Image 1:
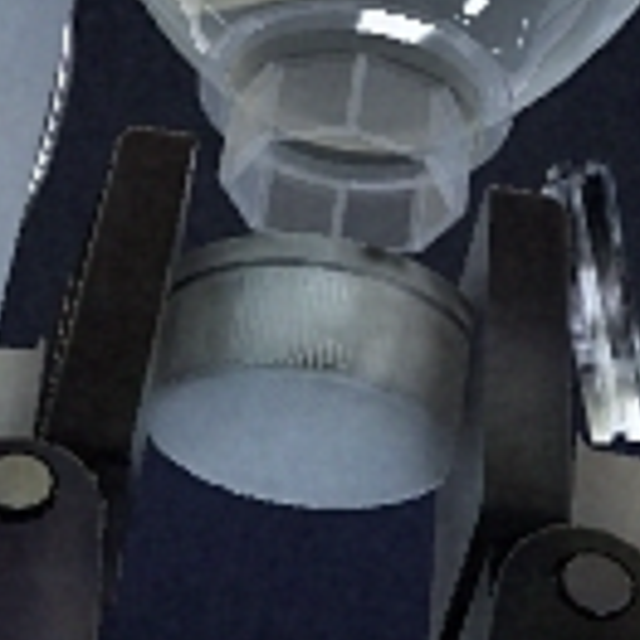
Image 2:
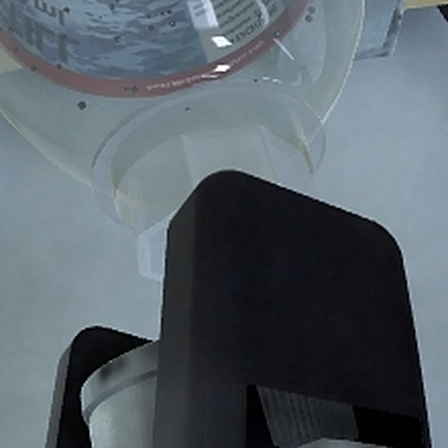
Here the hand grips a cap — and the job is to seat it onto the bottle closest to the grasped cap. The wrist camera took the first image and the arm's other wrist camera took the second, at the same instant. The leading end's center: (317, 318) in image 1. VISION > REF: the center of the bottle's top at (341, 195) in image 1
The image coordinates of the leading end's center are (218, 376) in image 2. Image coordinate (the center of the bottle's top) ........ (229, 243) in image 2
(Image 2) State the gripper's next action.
Move the cap 4.6 mm right and 2.3 mm farther from the camera. Then push it straight on.
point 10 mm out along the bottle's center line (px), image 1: (329, 285)
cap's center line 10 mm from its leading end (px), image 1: (303, 420)
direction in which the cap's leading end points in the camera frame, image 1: [0.13, -0.82, 0.56]
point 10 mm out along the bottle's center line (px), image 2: (249, 319)
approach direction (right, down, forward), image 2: [-0.17, -0.78, 0.61]
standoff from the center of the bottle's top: 16.4 mm
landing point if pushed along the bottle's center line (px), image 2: (189, 243)
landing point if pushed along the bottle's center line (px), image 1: (339, 164)
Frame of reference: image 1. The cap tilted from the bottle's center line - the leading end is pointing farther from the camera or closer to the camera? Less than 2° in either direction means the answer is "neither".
neither
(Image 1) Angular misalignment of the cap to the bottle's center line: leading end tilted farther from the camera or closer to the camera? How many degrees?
0°
